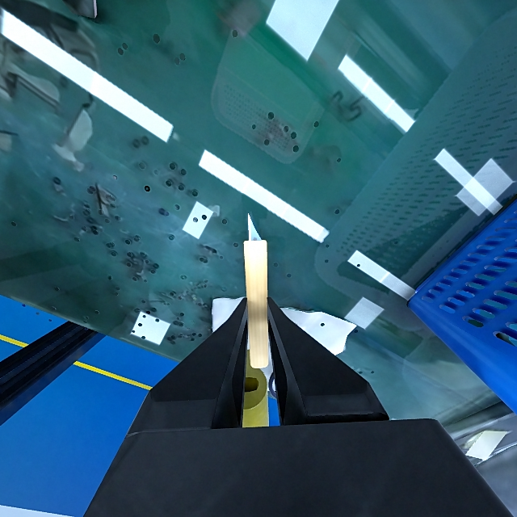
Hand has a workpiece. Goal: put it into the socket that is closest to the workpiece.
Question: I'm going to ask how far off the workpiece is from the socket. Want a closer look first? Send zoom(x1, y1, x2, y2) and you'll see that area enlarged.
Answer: zoom(210, 290, 320, 400)
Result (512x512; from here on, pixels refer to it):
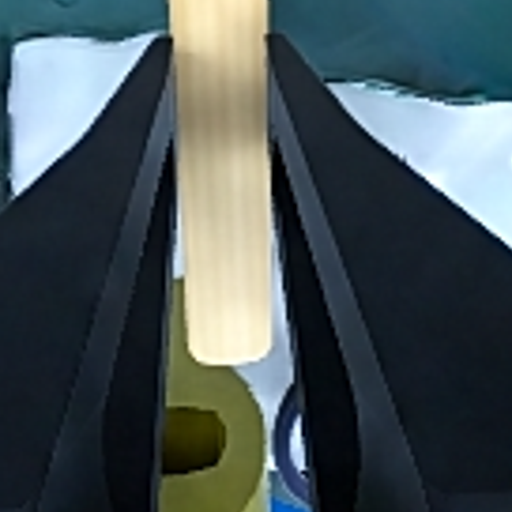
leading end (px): (230, 351)
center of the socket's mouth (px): (173, 440)
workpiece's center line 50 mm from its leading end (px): (221, 100)
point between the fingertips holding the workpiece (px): (220, 62)
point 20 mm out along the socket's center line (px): (165, 365)
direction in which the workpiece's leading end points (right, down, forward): [0.03, 0.97, 0.23]
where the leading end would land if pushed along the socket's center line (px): (236, 450)
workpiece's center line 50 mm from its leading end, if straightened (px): (215, 117)
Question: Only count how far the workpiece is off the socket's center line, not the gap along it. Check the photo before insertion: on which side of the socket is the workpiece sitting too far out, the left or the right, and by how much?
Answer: The right, 11.8 mm
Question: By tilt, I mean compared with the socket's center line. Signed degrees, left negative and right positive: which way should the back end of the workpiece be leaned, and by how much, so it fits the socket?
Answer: -2°
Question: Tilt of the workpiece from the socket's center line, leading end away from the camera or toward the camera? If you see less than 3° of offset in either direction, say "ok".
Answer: toward
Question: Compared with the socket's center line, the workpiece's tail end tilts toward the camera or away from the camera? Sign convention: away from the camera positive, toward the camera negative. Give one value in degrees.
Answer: +5
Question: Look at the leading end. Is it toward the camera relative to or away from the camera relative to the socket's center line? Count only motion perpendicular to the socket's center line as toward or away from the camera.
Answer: toward
